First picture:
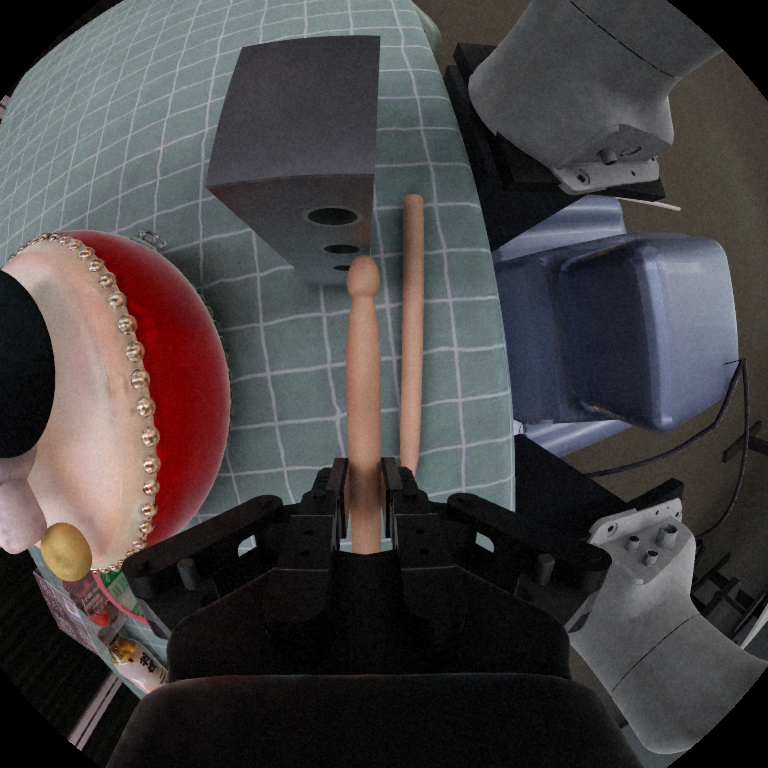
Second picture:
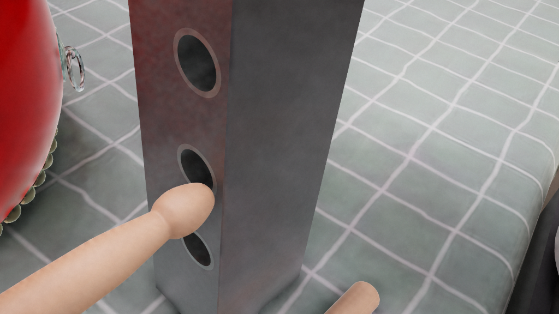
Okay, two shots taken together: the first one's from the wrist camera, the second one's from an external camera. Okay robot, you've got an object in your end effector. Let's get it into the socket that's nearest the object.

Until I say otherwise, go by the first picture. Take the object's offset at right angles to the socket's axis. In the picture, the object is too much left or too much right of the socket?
Too much right
